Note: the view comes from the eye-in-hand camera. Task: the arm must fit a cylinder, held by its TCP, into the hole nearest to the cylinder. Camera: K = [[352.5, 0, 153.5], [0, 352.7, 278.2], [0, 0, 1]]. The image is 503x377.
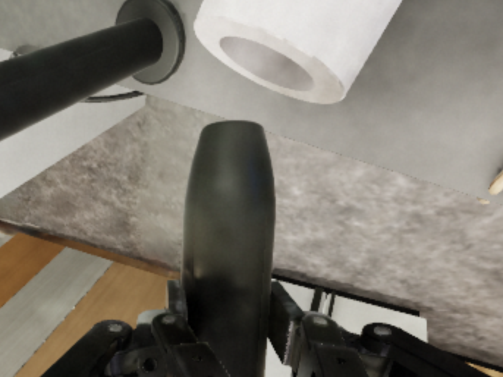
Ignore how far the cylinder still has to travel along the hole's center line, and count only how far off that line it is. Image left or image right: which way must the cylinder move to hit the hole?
Image right
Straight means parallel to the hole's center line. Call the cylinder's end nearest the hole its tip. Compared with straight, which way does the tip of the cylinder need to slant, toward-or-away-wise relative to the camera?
Toward the camera
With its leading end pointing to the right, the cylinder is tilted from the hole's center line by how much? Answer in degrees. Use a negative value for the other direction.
-26
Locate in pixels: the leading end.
[232, 126]
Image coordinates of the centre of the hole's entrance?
[265, 65]
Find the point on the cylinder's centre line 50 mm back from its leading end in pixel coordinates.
[226, 248]
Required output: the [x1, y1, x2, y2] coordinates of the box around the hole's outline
[219, 36, 315, 91]
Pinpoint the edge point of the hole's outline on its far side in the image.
[259, 77]
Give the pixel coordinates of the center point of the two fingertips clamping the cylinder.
[219, 298]
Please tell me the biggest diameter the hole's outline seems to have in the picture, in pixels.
105 px
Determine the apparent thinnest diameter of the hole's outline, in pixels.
31 px
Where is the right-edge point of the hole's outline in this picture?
[313, 89]
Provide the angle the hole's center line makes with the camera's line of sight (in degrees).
76°
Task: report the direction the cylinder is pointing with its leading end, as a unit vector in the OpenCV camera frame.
[0.01, -0.98, -0.17]
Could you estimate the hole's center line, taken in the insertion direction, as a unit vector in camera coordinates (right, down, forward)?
[0.42, -0.84, -0.35]
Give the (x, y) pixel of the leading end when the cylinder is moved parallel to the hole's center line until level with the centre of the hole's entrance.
[264, 61]
